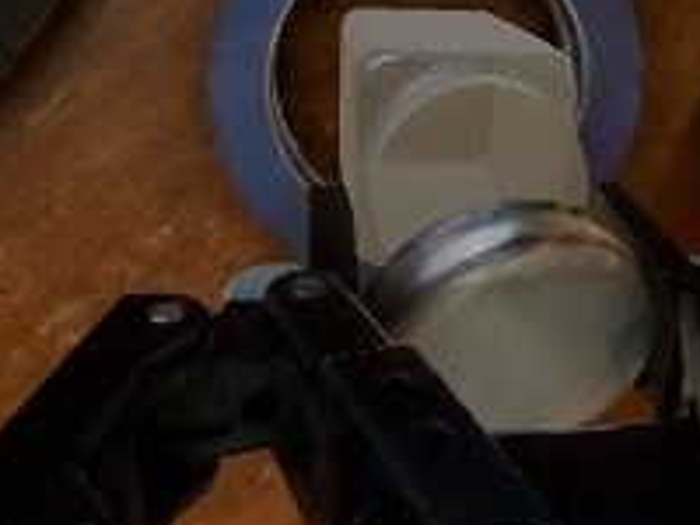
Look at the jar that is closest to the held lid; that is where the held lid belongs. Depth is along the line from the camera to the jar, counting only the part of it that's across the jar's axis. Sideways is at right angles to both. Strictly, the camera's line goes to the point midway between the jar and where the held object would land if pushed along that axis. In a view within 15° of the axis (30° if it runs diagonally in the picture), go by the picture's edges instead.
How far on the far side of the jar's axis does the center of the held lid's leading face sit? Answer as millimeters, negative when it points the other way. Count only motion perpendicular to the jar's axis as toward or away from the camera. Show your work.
Leading end at [500, 314], jar at [482, 193]
Gap along the axis ≈ 14.4 mm
Pushed straight on, it lands at [485, 280]
Its miss has a component of 78.3 px away from the camera
Scale that way ≈ 5.58 px/mm
Offset = 78.3 / 5.58 = 14.0 mm
So: 14.0

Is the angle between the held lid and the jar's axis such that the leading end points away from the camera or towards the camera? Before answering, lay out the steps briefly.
If it were straight, the held lid would be seen about 26° from end-on
It's seen about 46° from end-on
Its back end leans 46 - 26 = 20° away from the camera, so its leading end points towards the camera
So: towards

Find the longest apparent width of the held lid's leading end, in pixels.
290

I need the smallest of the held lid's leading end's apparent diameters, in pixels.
202

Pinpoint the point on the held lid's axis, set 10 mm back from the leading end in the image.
[514, 361]

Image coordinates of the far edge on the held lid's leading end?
[548, 393]

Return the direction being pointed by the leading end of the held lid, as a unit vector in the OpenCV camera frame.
[-0.07, -0.56, 0.83]

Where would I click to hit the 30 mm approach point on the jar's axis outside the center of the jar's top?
[519, 256]

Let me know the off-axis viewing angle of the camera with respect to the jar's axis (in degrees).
19

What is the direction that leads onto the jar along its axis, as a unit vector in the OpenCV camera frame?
[-0.01, -0.24, 0.97]

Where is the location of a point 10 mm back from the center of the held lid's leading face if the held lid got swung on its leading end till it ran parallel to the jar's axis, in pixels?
[513, 342]
